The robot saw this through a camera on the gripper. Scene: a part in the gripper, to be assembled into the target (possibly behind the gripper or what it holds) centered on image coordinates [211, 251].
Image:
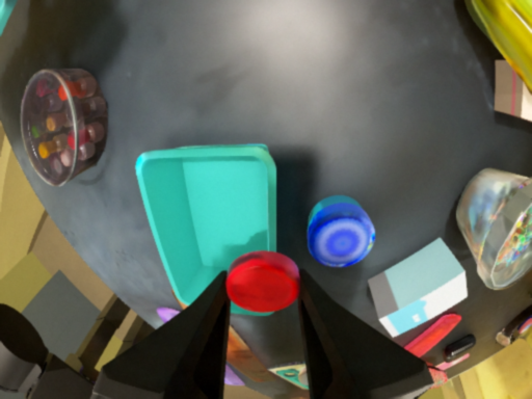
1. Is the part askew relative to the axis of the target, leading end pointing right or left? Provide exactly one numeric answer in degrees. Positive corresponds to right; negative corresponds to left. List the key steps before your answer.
Leading end at (263, 277)
10 mm back along its center line: (263, 292)
If it were straight, that would be at (260, 292)
The difference has a component of 2.7 px right
At about 2.16 px/mm, that's 2.7 / 2.16 = 1.2 mm
Its tail end leans asin(1.2 / 10) = 7° that way, so its leading end points left
So: -7
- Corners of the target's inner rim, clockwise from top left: (139, 159), (267, 155), (270, 313), (182, 302)
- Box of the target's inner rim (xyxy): [139, 155, 270, 313]
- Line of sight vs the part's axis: 47°
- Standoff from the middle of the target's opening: 8.6 mm
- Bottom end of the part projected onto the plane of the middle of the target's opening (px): (265, 265)
